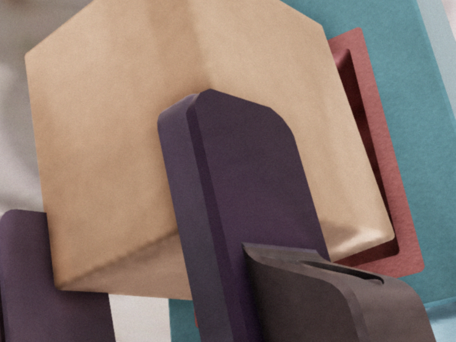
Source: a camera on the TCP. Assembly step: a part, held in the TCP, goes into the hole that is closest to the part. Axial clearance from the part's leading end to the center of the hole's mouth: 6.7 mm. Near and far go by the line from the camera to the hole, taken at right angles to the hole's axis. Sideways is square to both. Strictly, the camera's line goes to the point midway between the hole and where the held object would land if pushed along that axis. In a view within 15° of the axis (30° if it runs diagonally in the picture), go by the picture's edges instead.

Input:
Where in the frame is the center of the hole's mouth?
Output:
(280, 174)

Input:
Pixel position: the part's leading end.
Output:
(273, 164)

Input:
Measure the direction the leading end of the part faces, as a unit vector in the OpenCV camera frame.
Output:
[0.69, 0.21, 0.69]

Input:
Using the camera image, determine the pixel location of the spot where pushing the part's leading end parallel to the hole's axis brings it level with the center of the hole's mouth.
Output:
(287, 176)

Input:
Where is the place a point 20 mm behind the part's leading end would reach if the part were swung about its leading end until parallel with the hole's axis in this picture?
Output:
(225, 126)

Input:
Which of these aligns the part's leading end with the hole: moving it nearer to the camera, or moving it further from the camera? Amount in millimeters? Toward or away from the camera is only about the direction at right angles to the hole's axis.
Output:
further, 1.9 mm

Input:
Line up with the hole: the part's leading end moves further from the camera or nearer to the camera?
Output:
further

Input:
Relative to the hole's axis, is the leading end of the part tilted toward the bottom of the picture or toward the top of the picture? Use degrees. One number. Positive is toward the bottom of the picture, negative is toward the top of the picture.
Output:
-12

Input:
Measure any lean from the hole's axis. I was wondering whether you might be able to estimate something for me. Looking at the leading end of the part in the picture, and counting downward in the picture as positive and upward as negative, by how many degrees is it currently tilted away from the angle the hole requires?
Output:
-12°

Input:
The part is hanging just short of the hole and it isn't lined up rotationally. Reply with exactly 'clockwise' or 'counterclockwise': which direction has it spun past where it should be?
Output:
counterclockwise

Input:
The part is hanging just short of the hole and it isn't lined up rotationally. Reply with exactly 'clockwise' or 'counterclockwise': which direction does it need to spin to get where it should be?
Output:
clockwise
